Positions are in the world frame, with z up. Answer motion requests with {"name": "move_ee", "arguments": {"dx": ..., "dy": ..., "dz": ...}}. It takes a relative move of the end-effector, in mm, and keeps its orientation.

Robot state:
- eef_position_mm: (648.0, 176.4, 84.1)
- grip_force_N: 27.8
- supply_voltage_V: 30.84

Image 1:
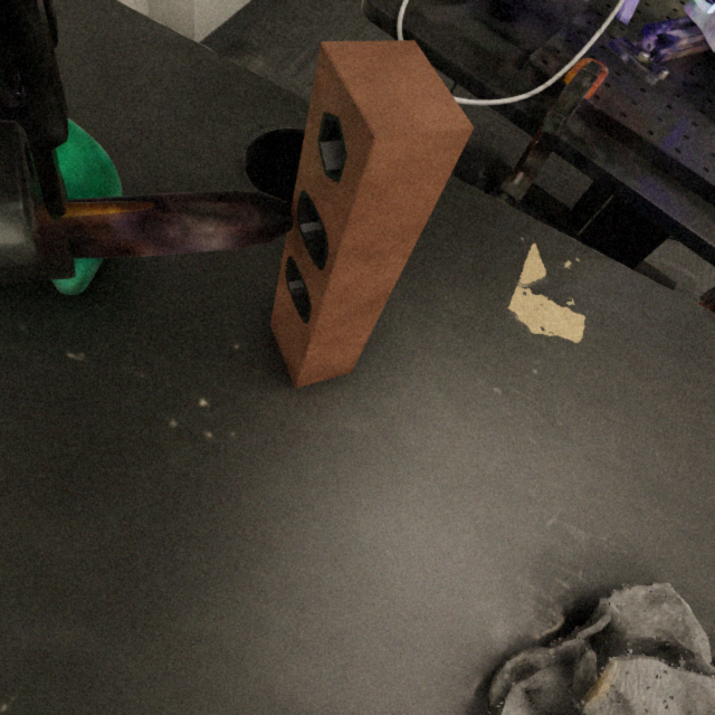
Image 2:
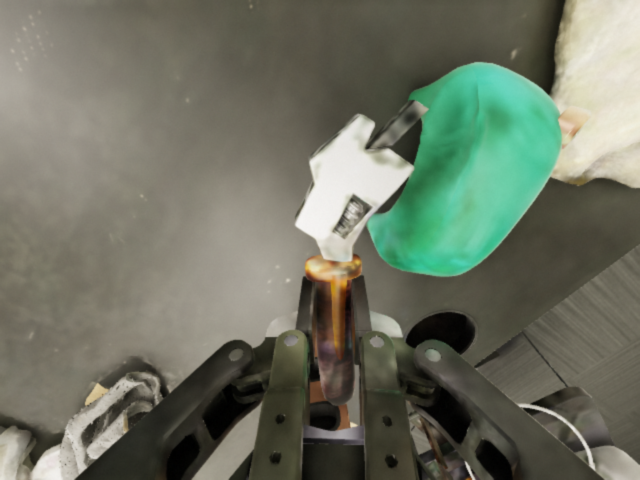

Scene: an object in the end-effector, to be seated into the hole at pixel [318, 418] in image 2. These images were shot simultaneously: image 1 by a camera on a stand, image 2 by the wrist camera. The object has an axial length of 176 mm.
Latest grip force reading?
27.8 N
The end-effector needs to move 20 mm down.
{"name": "move_ee", "arguments": {"dx": 0.0, "dy": 0.0, "dz": -20.0}}
